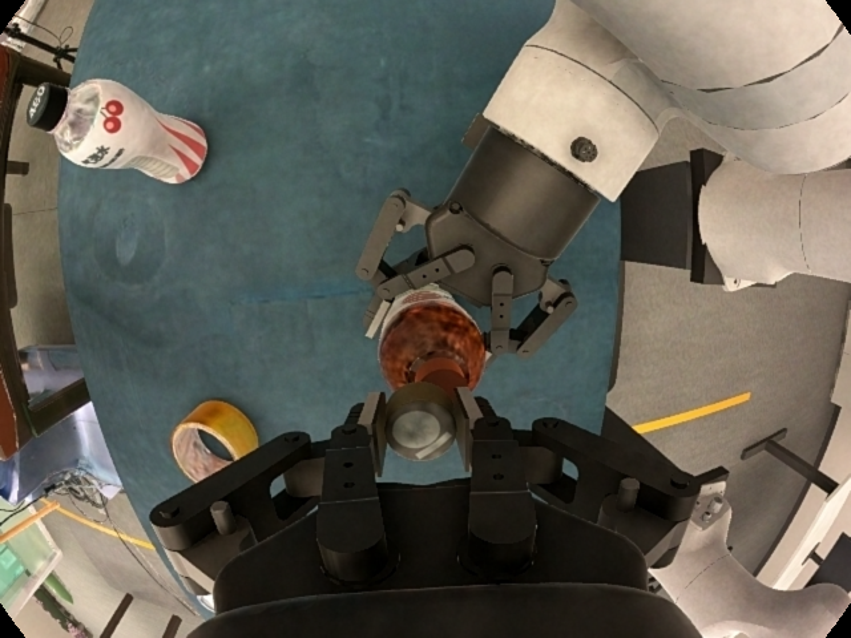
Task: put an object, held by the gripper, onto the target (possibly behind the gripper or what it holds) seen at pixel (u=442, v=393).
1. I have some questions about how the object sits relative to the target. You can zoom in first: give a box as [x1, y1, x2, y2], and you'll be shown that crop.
[300, 300, 490, 490]
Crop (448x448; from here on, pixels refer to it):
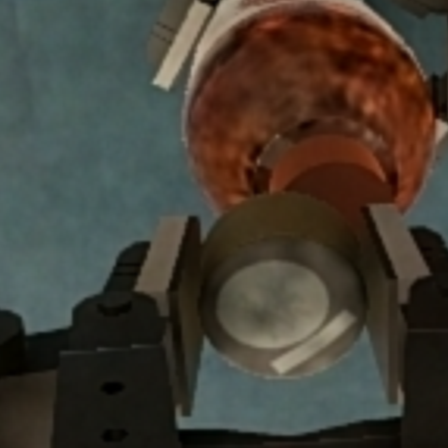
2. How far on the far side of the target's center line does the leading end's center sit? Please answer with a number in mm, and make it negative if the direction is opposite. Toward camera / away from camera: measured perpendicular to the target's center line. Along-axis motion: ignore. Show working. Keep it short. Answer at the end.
Leading end at [281, 265], target at [335, 219]
Gap along the axis ≈ 10.2 mm
Pushed straight on, it lands at [277, 242]
Its miss has a component of 10.0 px farther from the camera
Scale that way ≈ 4.47 px/mm
Offset = 10.0 / 4.47 = 2.2 mm
So: +2.2
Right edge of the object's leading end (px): [360, 249]
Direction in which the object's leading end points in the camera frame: [-0.05, -0.21, 0.98]
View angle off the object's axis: 27°
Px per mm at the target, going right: 5.0
